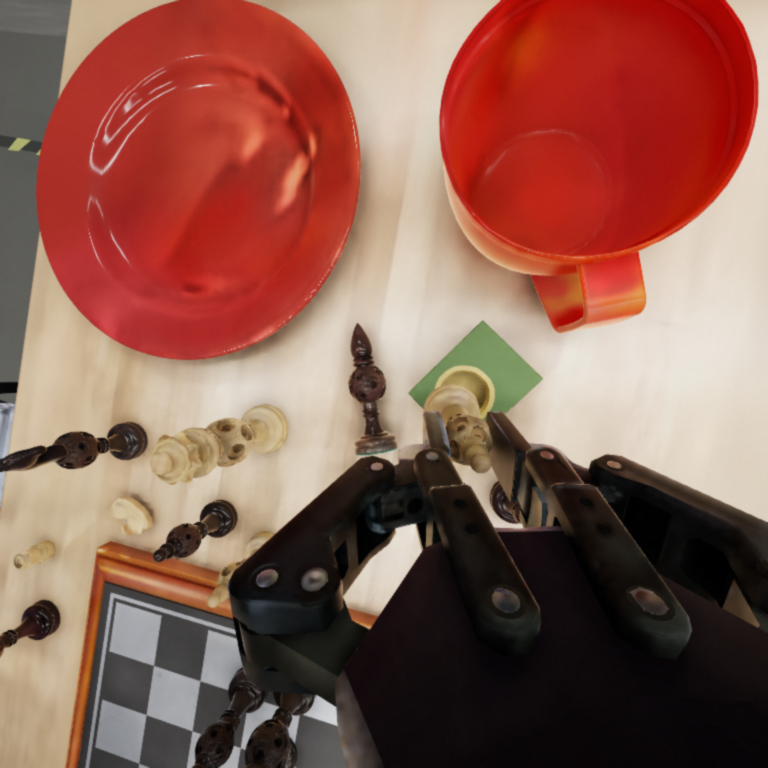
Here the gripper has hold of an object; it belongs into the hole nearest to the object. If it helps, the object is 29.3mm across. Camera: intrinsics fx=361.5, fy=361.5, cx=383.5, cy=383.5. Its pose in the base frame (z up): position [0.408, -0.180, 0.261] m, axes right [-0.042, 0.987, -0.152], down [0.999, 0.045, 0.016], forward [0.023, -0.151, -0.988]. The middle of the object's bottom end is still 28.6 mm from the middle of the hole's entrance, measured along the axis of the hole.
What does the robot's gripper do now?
Tilt the object's rear end 8 degrees left and 13 degrees toward the top of the picture, pivoting on its leading end. Move the object 9 mm right and 7 mm toward the top of the picture. Then guide it straight in.
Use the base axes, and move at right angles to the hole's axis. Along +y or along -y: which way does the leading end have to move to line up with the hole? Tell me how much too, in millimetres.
+y, 9 mm
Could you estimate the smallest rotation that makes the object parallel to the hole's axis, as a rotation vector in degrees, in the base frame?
[9, -13, 0]
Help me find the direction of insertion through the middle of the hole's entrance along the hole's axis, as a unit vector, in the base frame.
[0.00, 0.00, -1.00]
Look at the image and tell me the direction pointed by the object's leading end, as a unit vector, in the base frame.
[-0.23, -0.15, -0.96]
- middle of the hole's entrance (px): [464, 394]
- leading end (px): [450, 409]
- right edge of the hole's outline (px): [489, 395]
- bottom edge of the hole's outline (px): [463, 419]
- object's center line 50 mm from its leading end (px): [471, 449]
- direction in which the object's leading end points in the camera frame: [0.01, -0.25, 0.97]
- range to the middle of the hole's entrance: 22.6 cm
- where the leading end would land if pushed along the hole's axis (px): [449, 405]
